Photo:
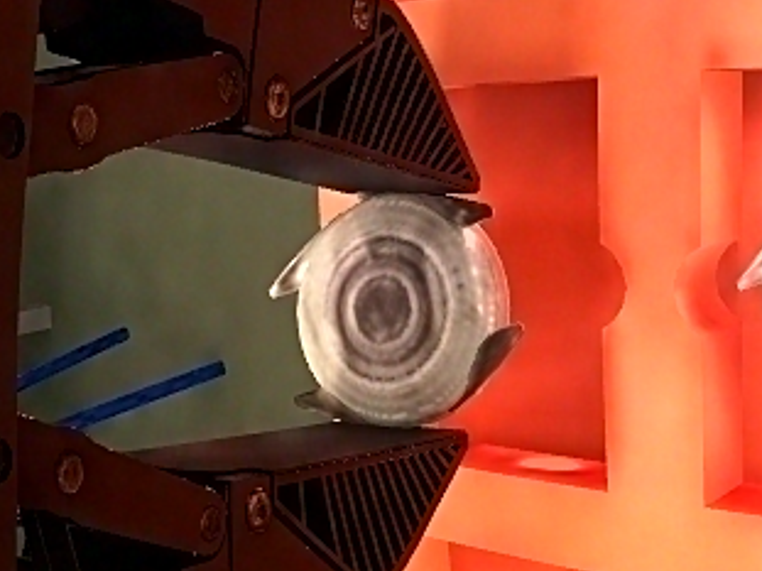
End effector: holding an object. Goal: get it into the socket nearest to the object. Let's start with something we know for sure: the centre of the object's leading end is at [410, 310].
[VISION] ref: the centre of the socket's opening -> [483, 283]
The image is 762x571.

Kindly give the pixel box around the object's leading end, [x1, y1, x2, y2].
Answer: [317, 196, 513, 424]

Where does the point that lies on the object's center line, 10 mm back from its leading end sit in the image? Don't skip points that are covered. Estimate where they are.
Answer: [383, 309]

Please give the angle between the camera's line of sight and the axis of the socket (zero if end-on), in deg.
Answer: 42

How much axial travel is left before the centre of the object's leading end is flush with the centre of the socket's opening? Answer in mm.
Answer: 27.9 mm

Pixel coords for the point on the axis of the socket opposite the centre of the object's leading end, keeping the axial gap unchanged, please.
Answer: [387, 306]

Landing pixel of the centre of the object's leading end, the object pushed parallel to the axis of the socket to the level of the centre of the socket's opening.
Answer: [505, 286]

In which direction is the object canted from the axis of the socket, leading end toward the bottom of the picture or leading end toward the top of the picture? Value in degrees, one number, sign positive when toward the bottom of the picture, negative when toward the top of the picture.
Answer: 8

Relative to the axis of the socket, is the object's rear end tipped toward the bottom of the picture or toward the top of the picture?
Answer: up

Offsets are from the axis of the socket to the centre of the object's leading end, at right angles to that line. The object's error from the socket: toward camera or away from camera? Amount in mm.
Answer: Toward camera, 5.8 mm.

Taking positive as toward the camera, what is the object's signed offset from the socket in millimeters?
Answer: +5.8 mm

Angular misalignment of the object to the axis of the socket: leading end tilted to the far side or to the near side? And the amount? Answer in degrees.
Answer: 17 degrees to the far side

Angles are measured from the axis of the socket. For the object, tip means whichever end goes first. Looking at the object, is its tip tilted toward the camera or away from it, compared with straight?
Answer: away

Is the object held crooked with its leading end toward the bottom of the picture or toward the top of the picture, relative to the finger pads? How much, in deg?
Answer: 0 degrees

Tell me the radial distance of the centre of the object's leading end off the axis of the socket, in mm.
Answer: 6.0
